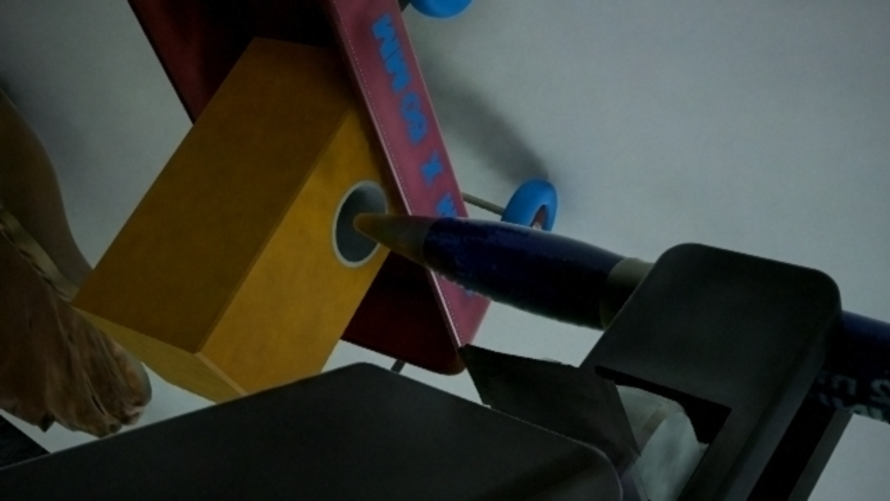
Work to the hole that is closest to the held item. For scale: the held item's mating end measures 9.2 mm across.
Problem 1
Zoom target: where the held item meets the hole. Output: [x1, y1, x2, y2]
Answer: [190, 0, 570, 380]
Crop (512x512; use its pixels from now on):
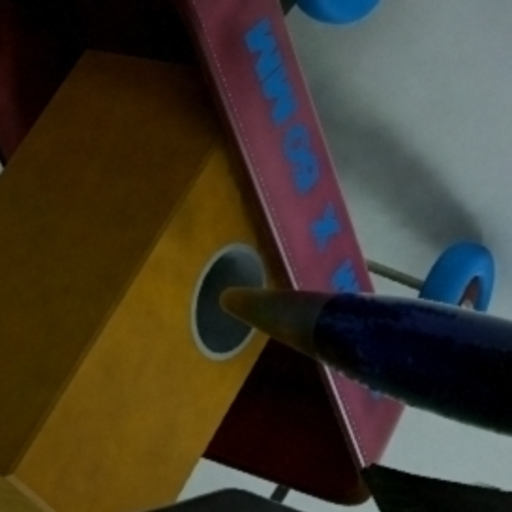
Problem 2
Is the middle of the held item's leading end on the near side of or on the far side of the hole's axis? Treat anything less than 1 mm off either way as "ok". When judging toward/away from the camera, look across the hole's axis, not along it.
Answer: near side
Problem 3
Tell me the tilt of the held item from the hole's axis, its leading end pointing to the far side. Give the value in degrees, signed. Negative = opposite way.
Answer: +9
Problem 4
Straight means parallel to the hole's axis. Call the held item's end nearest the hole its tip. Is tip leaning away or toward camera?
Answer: away
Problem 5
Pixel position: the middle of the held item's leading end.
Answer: [225, 298]
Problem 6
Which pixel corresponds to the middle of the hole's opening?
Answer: [230, 301]
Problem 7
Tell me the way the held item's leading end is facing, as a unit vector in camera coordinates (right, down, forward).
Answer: [-0.73, -0.21, 0.65]
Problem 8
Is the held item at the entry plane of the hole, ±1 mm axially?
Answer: no
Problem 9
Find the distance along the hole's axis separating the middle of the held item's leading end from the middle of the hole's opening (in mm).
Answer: 5.9 mm
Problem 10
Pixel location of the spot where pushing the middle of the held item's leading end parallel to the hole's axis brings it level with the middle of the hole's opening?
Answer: [188, 288]
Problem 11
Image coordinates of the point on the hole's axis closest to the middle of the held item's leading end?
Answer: [266, 311]
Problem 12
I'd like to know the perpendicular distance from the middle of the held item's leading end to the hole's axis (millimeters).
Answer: 9.0 mm
